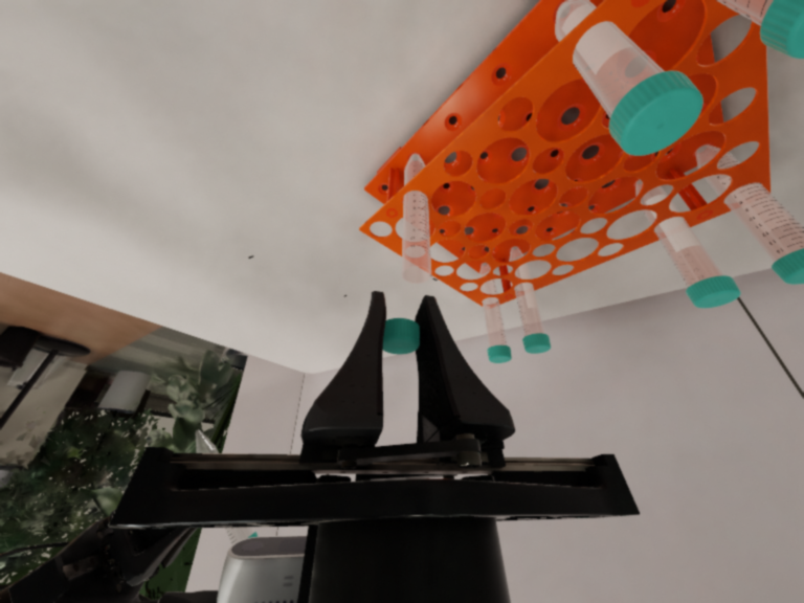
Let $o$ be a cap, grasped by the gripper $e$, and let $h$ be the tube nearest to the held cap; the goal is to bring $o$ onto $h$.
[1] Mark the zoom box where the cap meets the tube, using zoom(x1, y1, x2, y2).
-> zoom(320, 240, 460, 380)
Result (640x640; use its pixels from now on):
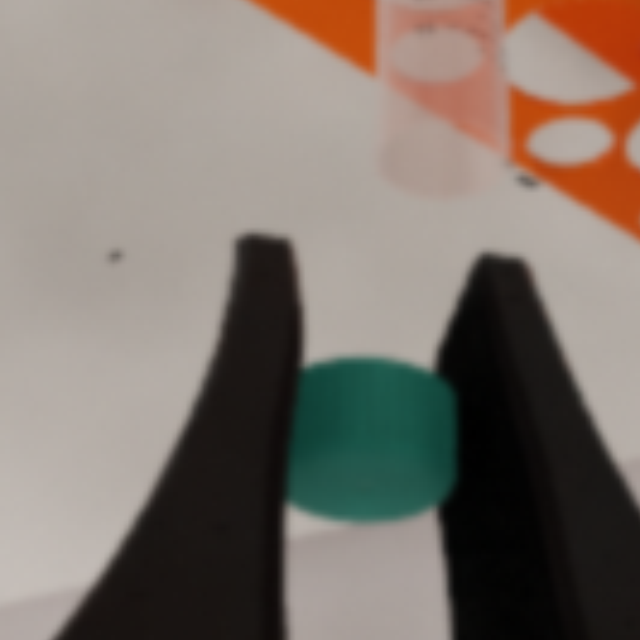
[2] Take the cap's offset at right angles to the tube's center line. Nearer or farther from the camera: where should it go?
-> nearer
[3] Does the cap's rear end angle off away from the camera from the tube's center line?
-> no
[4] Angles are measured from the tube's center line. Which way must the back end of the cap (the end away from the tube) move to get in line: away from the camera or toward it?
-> Away from the camera
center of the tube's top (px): [441, 161]
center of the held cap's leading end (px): [364, 404]
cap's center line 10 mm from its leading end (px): [363, 483]
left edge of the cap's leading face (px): [271, 404]
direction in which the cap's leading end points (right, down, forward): [0.00, -0.82, 0.57]
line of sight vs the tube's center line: 53°
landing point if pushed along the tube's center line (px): [371, 194]
